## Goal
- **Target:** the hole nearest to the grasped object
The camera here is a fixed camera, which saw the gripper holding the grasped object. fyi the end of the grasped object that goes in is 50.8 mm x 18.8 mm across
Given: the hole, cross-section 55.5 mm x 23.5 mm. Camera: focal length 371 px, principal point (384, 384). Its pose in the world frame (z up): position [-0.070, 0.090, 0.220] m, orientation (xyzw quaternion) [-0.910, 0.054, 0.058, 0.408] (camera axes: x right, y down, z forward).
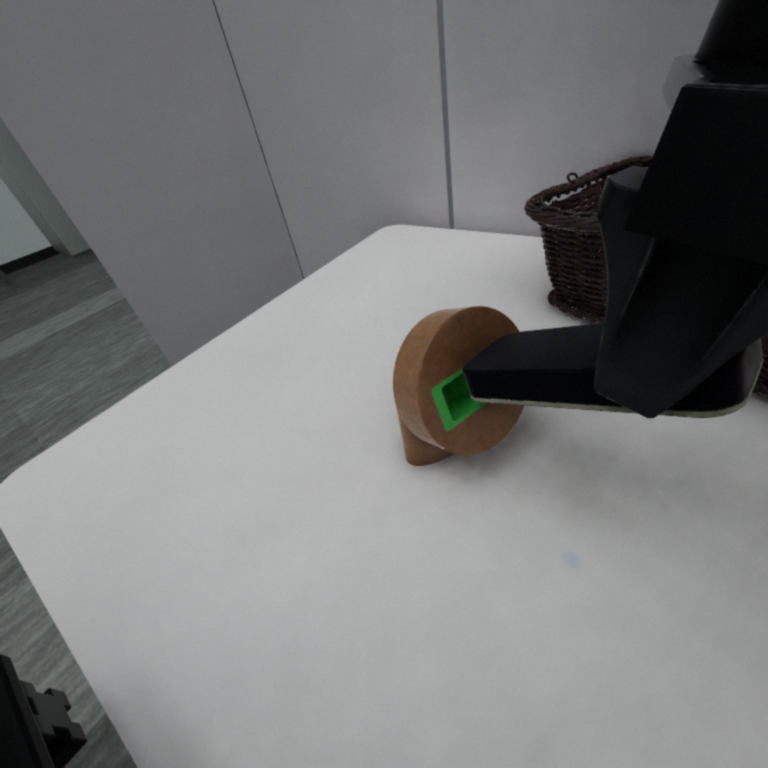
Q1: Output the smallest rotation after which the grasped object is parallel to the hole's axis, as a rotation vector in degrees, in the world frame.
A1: [3, -2, -8]
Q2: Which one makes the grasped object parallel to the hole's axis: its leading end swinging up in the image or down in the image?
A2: Up
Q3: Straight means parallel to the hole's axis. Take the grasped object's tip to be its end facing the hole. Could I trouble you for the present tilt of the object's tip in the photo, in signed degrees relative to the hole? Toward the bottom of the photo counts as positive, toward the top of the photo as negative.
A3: +6°
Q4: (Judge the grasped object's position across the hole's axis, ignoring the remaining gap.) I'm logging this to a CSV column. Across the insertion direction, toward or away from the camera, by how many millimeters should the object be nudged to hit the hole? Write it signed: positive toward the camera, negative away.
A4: -8.8
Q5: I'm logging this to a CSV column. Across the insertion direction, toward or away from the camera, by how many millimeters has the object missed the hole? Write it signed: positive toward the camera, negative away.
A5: 8.8
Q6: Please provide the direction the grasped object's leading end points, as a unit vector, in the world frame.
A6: [-0.64, 0.64, -0.42]
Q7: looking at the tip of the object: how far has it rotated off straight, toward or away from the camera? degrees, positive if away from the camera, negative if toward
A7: -7°
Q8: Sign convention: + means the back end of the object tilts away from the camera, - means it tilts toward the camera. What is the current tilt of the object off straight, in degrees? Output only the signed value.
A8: +7
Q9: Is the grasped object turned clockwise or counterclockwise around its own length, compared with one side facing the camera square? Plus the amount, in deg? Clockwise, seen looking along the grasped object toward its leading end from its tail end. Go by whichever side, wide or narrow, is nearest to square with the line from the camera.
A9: 26° counterclockwise
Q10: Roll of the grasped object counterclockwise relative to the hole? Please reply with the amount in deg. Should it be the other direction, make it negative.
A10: -1
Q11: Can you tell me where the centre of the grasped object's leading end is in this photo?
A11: (484, 365)
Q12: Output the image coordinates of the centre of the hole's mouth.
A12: (479, 382)
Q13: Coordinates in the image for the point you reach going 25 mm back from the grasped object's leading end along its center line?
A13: (523, 364)
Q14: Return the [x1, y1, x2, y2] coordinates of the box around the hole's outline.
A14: [440, 344, 514, 422]
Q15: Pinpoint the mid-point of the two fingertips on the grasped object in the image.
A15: (654, 366)
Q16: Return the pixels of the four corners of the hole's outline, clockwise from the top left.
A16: (440, 388), (504, 344), (514, 377), (453, 422)
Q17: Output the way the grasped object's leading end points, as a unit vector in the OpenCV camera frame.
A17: [-0.60, -0.02, 0.80]
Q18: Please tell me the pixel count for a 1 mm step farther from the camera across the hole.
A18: 1.2
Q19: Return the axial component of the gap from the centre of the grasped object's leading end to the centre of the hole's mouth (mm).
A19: 10.7
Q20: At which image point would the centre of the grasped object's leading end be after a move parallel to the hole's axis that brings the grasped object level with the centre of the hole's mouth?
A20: (471, 364)
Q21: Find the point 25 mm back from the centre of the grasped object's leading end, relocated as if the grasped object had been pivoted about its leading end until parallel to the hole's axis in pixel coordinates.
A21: (519, 369)
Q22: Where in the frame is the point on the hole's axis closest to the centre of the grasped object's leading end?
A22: (492, 384)
